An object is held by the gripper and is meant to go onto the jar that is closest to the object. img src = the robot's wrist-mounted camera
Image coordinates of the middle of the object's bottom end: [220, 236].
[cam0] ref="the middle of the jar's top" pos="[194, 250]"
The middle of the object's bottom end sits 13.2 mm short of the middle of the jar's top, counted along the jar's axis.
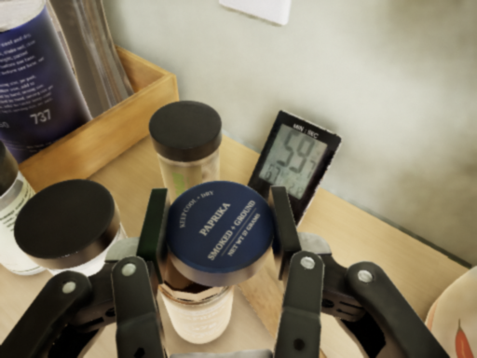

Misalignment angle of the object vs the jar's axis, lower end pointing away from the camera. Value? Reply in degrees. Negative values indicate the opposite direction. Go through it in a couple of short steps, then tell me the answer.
Lower end at [220, 236]
10 mm back along its center line: [219, 224]
If it were straight, that would be at [219, 225]
The difference has a component of 1.0 px away from the camera
At about 1.91 px/mm, that's 1.0 / 1.91 = 0.5 mm
Its upper end leans asin(0.5 / 10) = 3° that way, so its lower end points toward the camera
So: -3
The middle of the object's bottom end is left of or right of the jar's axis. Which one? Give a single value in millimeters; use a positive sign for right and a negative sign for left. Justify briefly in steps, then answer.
Lower end at [220, 236], jar at [194, 250]
Gap along the axis ≈ 13.2 mm
Pushed straight on, it lands at [220, 249]
Its miss has a component of 25.8 px right
Scale that way ≈ 1.97 px/mm
Offset = 25.8 / 1.97 = 13.1 mm
So: 13.1
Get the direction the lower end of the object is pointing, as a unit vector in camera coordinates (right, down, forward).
[-0.03, 0.67, 0.74]
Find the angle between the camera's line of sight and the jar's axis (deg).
27
